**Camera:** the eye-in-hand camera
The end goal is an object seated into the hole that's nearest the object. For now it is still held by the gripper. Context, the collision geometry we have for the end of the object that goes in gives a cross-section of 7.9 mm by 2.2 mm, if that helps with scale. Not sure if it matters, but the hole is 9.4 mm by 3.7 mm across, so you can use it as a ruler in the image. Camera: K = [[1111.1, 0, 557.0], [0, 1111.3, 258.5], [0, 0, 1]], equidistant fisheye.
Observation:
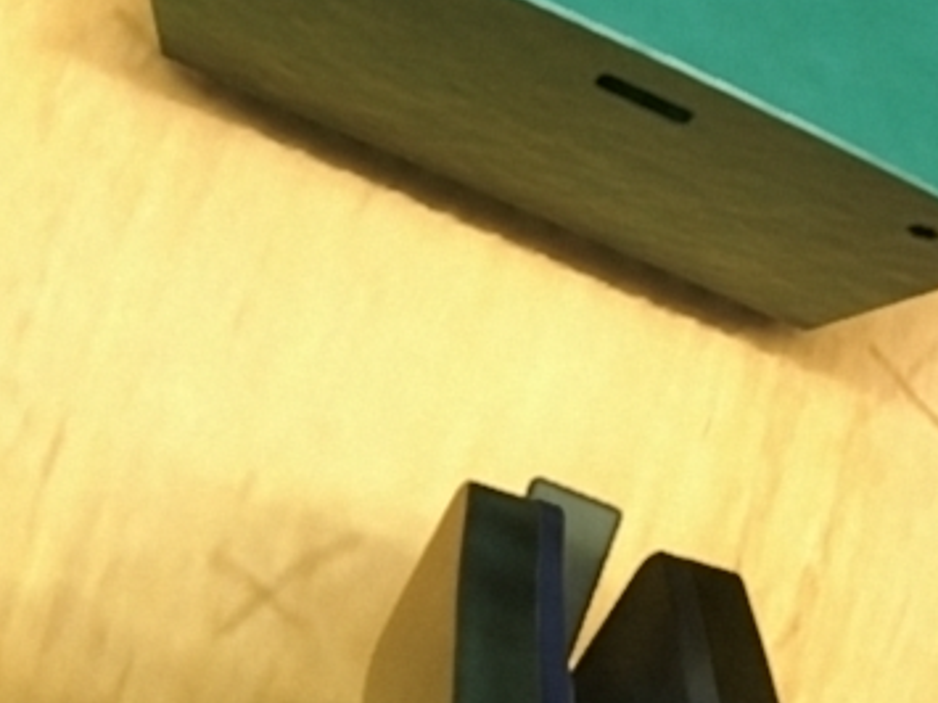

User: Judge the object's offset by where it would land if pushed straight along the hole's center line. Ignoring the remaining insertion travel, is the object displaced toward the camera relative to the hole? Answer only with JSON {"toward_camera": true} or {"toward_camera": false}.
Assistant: {"toward_camera": true}
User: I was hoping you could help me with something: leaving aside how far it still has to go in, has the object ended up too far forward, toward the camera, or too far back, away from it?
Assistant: forward
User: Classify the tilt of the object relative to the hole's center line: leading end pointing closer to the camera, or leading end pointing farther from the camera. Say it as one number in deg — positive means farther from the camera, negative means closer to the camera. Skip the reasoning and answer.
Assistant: 1.0
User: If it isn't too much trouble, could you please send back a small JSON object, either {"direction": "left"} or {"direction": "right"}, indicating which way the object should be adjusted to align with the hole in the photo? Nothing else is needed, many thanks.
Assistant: {"direction": "left"}
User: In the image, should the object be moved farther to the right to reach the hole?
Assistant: No
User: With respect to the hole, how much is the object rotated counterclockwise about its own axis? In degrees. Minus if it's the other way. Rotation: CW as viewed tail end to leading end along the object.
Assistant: 4.5
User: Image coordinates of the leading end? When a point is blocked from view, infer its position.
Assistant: (579, 491)
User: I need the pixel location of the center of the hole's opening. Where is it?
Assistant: (644, 99)
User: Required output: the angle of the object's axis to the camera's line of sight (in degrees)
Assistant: 83.8 deg
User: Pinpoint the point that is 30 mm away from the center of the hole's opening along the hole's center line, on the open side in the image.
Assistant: (529, 416)
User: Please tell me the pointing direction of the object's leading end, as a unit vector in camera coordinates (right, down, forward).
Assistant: [0.34, -0.89, 0.29]
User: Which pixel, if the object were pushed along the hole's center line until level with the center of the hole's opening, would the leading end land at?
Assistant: (709, 110)
